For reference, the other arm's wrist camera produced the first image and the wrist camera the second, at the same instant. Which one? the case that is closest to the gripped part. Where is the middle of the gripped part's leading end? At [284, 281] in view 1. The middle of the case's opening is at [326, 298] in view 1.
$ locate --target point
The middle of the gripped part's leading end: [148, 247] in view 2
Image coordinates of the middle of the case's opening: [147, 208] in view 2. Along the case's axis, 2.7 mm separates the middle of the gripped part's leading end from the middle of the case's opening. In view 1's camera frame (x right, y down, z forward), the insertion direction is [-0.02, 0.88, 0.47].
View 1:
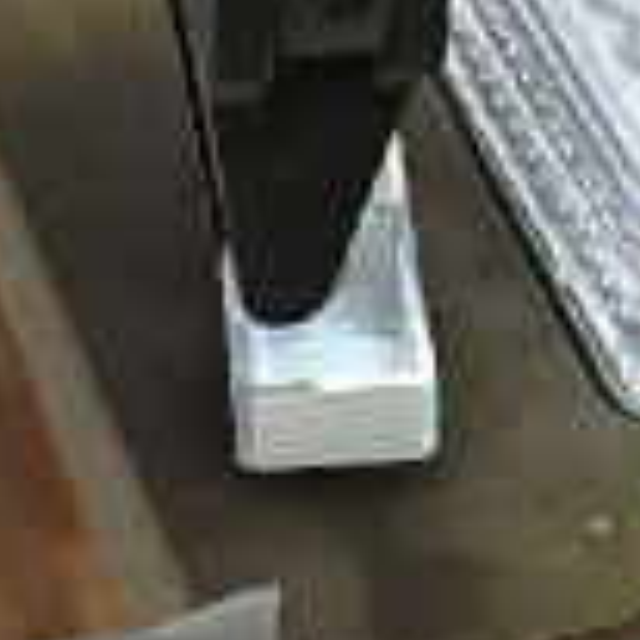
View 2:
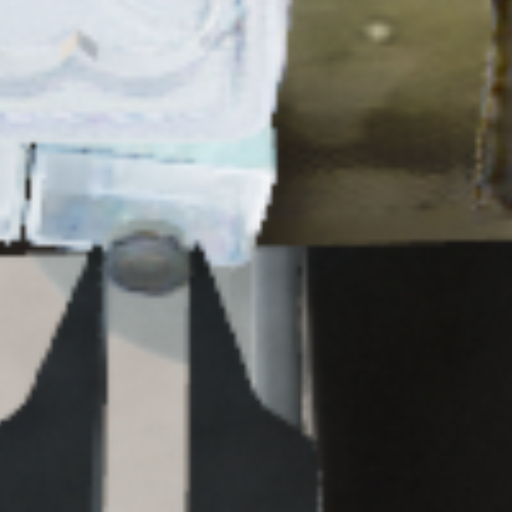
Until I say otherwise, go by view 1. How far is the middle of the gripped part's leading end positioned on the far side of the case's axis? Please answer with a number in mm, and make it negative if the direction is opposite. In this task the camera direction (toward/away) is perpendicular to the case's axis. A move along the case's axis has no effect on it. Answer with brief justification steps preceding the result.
View 1: leading end at [284, 281], case at [326, 298]
View 2: leading end at [148, 247], case at [147, 208]
Let g be the gap along the axis, d the offset away from view 1's camera, and s the offset to the right in view 1
s ≈ -3.8 mm
In view 1 it looks 1.6 mm out along the axis: 0.81 g + 0.58 d = 1.6
In view 2 it looks 0.3 mm across the axis (right is positive): -0.99 d + 0.17 s = 0.3
Solving: g = 2.7 mm, d = -1.0 mm
Final answer: -1.0
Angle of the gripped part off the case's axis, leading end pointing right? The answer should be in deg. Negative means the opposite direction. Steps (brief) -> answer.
Leading end at [284, 281]
10 mm back along its center line: [289, 191]
If it were straight, that would be at [283, 191]
The difference has a component of 6.5 px right
At about 11.08 px/mm, that's 6.5 / 11.08 = 0.6 mm
Its back end leans asin(0.6 / 10) = 3° that way, so its leading end points left
Final answer: -3
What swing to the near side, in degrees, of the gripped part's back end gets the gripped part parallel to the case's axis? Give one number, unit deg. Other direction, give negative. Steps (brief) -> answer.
If it were straight, the gripped part would be seen about 55° from end-on
It's seen about 54° from end-on
Its back end leans 55 - 54 = 1° to the near side, so its leading end points to the far side
Final answer: -1
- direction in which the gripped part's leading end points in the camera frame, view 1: [-0.08, 0.88, 0.47]
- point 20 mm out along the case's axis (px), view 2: [141, 347]
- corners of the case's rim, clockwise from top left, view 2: [46, 149], [263, 177], [237, 261], [36, 237]
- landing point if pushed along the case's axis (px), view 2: [148, 230]
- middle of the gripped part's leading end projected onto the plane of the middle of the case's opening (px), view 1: [285, 306]
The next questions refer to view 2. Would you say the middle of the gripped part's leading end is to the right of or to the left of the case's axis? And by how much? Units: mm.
0.3 mm right
